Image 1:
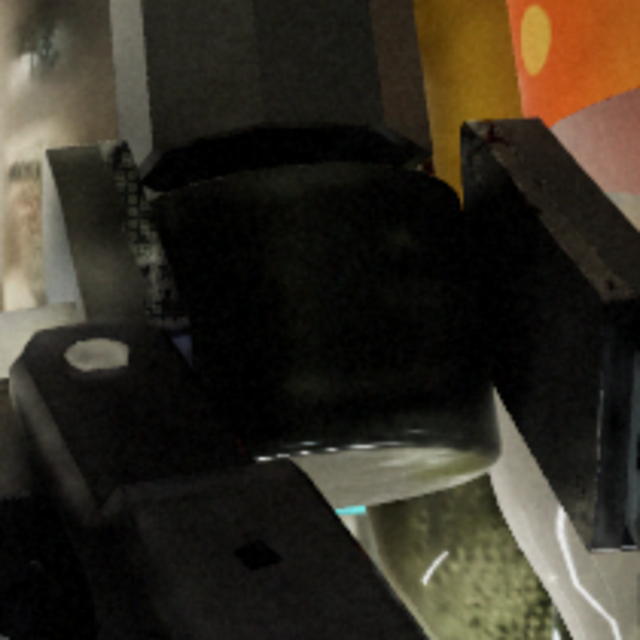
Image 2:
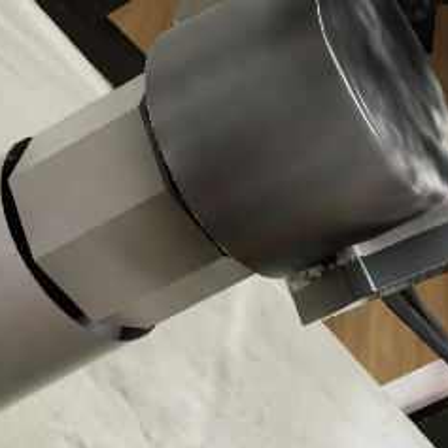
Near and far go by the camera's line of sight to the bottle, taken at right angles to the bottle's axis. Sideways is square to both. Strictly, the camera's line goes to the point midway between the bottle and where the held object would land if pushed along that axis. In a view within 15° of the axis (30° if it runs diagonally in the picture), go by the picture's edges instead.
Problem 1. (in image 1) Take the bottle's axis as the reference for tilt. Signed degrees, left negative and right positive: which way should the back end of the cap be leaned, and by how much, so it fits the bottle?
-3°

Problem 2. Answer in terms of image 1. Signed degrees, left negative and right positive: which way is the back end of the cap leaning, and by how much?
+3°

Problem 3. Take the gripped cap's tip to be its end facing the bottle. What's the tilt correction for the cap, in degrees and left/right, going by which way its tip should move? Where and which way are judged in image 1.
3° right

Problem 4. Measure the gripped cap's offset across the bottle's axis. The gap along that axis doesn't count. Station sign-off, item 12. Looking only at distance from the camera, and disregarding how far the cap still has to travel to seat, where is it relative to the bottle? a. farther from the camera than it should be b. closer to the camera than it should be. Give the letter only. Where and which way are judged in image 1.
a

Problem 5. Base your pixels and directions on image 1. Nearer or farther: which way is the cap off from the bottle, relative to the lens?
Farther

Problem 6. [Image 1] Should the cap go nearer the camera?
Yes
